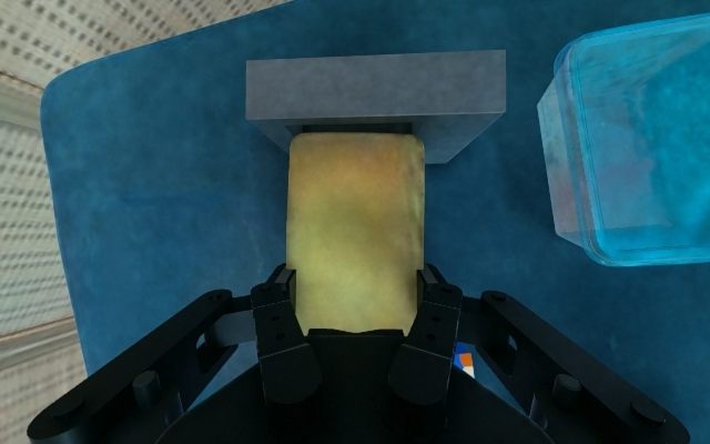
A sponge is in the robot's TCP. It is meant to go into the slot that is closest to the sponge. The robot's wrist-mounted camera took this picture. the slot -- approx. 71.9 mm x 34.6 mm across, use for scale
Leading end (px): (356, 142)
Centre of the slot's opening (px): (354, 135)
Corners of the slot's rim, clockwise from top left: (283, 125), (423, 122), (412, 143), (301, 145)
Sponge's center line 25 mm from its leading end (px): (355, 185)
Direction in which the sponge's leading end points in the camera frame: [0.01, -1.00, 0.07]
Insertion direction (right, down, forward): [0.00, -1.00, 0.02]
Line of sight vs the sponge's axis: 69.4°
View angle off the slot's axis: 70.7°
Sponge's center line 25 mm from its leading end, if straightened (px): (355, 186)
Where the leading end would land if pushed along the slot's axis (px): (356, 135)

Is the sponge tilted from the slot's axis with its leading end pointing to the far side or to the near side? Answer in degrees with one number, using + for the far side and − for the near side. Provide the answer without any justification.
+2.8

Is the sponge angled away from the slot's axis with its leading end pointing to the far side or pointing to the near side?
Far side

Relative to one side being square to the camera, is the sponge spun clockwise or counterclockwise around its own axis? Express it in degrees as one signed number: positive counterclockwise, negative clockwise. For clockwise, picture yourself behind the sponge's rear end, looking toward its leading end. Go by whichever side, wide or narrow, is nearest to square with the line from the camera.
+0.2

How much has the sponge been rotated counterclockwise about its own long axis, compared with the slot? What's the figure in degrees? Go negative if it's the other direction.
-3.7

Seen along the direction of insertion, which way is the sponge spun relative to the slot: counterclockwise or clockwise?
It's spun clockwise.

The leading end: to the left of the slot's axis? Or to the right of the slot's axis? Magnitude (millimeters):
Right, 1.0 mm

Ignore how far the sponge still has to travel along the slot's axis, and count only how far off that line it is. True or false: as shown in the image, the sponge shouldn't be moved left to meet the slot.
False
